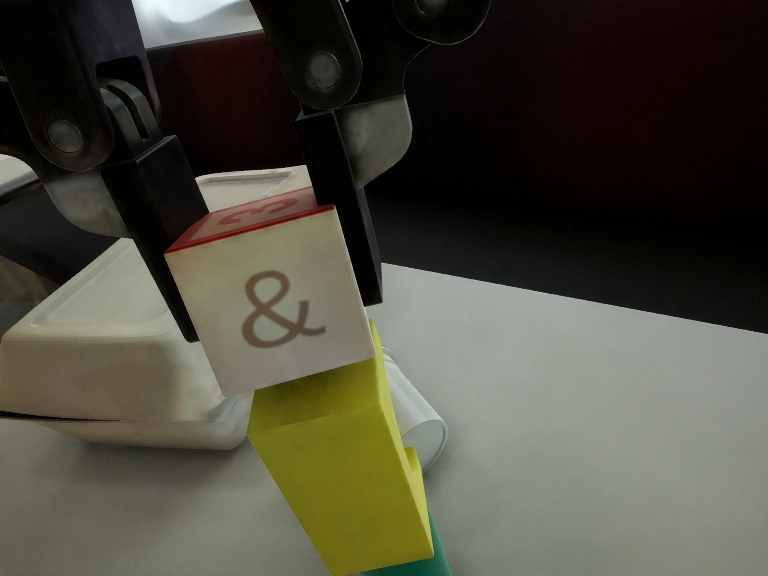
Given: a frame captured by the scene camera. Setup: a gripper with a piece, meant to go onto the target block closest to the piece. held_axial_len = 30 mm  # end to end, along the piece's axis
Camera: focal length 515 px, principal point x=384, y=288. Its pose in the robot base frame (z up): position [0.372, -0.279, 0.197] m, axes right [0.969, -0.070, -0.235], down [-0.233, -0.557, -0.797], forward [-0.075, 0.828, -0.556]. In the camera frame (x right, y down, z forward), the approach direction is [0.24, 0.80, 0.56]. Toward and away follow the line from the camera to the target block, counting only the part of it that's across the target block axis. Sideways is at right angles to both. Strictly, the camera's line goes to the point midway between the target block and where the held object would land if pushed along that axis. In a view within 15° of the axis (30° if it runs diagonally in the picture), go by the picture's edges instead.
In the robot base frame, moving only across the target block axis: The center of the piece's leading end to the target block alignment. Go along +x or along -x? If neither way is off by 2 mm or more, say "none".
none

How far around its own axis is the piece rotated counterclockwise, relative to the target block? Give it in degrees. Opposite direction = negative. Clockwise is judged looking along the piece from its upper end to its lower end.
6

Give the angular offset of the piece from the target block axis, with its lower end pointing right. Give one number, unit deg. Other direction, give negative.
-4

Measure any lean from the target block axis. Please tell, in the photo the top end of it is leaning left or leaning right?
right

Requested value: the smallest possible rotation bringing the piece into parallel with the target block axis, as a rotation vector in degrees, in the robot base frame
[12, -1, 0]

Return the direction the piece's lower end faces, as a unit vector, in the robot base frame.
[-0.01, -0.22, -0.98]

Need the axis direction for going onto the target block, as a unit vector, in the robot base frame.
[0.00, 0.00, -1.00]

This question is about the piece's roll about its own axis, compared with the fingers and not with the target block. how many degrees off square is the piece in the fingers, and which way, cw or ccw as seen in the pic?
8° ccw

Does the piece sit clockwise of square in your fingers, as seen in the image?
No

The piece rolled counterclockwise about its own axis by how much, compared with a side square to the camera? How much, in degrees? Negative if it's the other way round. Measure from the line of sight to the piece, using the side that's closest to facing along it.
-10

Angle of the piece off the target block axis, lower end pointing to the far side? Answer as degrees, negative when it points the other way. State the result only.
-12

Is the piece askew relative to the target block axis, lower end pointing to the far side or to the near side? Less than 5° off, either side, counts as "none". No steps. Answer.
near side

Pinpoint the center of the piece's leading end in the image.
x=302, y=343

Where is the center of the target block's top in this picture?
x=314, y=370

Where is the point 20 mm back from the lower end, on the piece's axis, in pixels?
x=274, y=258

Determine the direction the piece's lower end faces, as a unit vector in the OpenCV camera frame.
[0.23, 0.90, 0.37]

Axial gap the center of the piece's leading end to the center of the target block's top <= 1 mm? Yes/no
no

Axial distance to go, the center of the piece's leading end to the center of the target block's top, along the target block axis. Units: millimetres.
8 mm

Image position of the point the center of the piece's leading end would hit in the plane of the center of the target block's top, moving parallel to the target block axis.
x=314, y=369
